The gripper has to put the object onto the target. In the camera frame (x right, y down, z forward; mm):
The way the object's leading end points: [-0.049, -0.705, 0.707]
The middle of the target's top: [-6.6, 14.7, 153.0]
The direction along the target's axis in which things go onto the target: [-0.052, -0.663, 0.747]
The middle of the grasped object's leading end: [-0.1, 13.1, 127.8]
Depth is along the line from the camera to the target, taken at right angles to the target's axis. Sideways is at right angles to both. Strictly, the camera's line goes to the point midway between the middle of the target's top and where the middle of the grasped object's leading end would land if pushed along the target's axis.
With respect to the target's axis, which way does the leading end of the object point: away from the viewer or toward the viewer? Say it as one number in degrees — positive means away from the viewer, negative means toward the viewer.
-3
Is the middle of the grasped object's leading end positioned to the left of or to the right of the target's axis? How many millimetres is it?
right, 5.8 mm
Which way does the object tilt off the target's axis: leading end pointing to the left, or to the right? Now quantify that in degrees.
0 degrees
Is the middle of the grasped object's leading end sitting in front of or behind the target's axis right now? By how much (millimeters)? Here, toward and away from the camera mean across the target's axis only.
in front, 17.8 mm
